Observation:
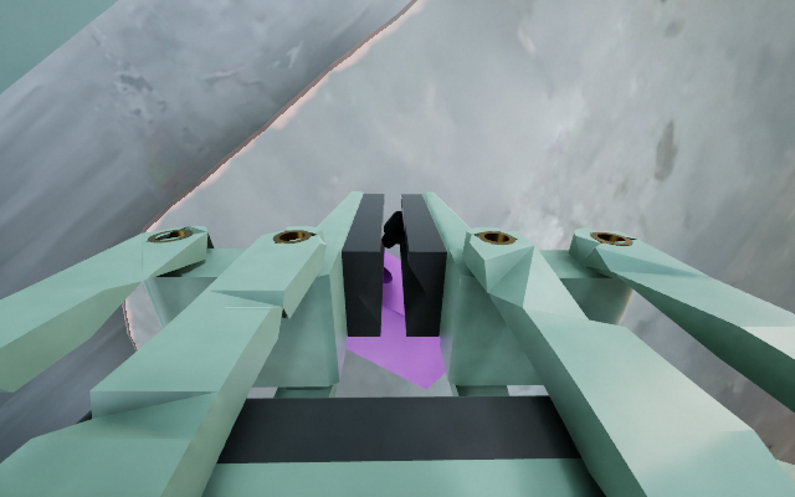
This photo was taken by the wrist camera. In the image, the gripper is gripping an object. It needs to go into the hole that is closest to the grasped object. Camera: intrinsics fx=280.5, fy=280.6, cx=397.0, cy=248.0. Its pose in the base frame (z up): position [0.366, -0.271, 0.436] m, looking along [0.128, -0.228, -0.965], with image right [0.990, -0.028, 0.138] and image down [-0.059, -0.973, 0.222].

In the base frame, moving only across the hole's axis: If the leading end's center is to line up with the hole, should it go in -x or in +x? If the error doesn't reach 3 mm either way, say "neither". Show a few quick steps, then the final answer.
Move right ≈ 4.8 mm, along [0.79, -0.58, 0.22]
Move away from the camera ≈ 0.1 mm, along [0.38, 0.17, -0.91]
x: 4.8 × 0.79 + 0.1 × 0.38 = 3.8 mm
So: +x
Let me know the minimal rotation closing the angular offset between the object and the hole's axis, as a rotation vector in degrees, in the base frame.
[-17, 10, 2]
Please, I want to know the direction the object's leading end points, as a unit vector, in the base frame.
[-0.43, -0.63, -0.64]
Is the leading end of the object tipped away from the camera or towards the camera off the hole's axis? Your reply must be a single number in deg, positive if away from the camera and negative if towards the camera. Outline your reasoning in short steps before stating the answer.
Leading end at x=386, y=243
10 mm back along its center line: x=399, y=228
If it were straight, that would be at x=399, y=222
The difference has a component of 3.5 px towards the camera
At about 1.11 px/mm, that's 3.5 / 1.11 = 3.2 mm
Its rear end leans asin(3.2 / 10) = 19° that way, so its leading end points away from the camera
So: 19
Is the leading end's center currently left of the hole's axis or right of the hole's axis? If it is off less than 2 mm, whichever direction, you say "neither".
left
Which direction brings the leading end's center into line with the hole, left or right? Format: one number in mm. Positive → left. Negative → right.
-4.8
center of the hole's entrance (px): x=380, y=273
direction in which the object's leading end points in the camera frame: [-0.49, 0.50, 0.71]
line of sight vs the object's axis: 44°
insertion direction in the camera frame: [-0.51, 0.73, 0.46]
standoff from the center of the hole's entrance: 12.6 mm
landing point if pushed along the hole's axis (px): x=370, y=266
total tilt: 20°
